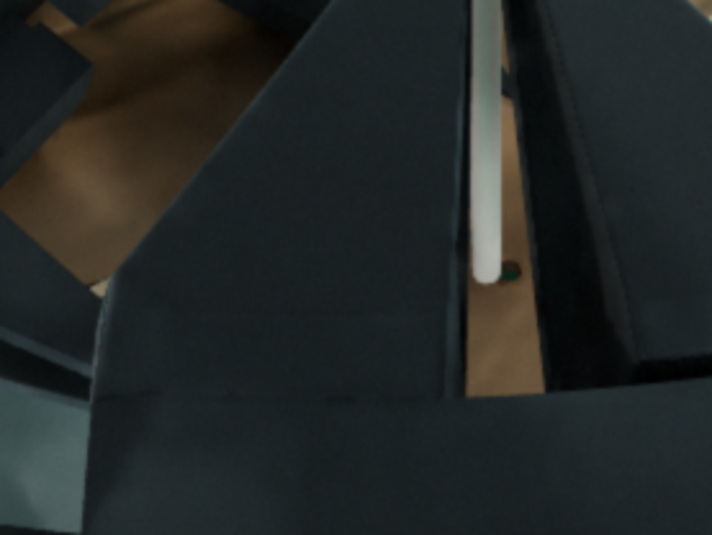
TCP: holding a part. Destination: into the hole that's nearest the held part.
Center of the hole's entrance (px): (508, 271)
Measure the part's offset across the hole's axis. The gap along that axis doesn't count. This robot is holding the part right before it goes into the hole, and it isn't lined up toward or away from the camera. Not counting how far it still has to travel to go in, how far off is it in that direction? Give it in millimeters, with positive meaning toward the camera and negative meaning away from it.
+2 mm
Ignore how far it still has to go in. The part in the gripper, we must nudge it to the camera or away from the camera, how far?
Away from the camera, 2 mm.
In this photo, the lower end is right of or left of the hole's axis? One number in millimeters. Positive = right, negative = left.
-4
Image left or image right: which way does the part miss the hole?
Image left
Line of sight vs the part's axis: 30°
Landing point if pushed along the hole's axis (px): (486, 280)
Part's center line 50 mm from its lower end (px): (484, 96)
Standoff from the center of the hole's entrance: 3 mm
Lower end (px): (486, 273)
